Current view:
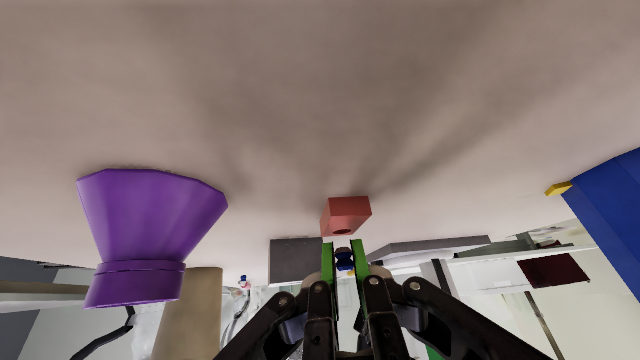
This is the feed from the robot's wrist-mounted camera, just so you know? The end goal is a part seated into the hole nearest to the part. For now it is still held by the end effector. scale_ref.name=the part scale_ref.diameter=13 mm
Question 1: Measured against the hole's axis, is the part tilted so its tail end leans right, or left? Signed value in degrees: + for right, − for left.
0.1
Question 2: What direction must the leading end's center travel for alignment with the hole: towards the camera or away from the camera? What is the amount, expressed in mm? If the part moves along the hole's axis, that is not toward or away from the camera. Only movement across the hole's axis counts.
Hard to tell from this view: somewhere between 17.0 mm towards and 3.0 mm towards. I'd look again from closer, or from another side.
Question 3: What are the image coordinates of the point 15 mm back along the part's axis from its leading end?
[345, 269]
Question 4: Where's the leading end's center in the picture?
[342, 247]
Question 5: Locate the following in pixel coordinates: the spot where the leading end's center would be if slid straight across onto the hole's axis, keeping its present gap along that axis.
[344, 246]
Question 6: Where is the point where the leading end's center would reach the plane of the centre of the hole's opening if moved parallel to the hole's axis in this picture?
[340, 233]
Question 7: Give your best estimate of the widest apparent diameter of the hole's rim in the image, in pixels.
19 px
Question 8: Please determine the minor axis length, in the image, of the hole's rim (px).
5 px
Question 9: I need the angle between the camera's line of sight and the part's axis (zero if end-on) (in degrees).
80.1 deg
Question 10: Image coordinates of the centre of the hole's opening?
[341, 231]
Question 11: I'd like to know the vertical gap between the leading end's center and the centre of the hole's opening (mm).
10.7 mm
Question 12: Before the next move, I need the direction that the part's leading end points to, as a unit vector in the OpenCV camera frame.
[-0.11, -0.87, 0.48]
